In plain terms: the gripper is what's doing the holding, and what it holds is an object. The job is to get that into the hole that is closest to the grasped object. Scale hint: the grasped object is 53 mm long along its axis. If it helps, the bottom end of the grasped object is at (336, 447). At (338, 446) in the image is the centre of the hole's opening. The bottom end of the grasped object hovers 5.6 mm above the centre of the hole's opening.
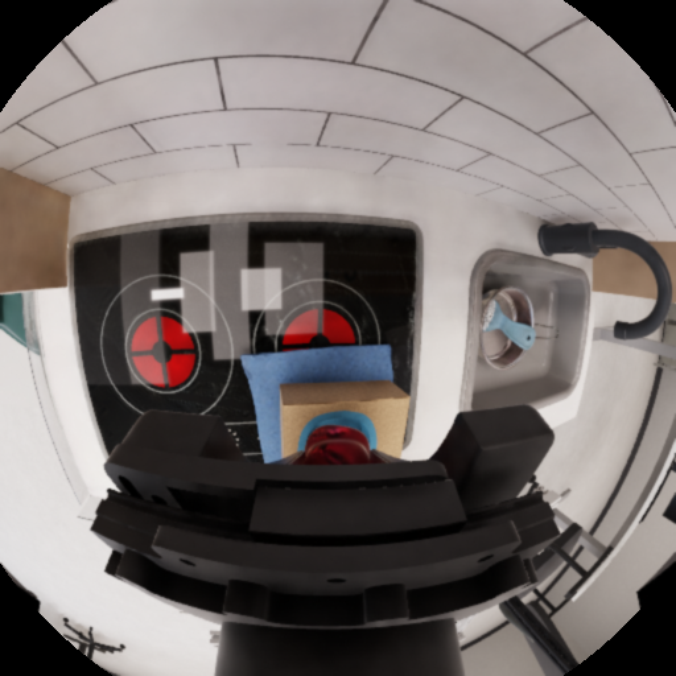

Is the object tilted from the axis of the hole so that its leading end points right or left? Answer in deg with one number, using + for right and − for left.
15
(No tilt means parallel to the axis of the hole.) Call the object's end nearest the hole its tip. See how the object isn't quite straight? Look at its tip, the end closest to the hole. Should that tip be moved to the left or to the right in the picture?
Left
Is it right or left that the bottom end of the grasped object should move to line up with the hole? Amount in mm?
Right, 1.2 mm
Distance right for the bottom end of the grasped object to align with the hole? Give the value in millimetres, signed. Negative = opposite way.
1.2
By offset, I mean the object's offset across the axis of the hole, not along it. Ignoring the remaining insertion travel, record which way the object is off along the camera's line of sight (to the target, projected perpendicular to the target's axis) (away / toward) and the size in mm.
Toward, 3.7 mm
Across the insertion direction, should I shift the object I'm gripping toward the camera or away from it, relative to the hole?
I should shift it away from the camera.
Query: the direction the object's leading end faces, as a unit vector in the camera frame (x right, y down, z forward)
[-0.01, -0.29, 0.96]
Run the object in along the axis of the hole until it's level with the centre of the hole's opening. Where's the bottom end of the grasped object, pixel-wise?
(334, 443)
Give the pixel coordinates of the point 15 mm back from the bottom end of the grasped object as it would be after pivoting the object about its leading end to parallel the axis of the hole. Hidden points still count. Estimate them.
(342, 461)
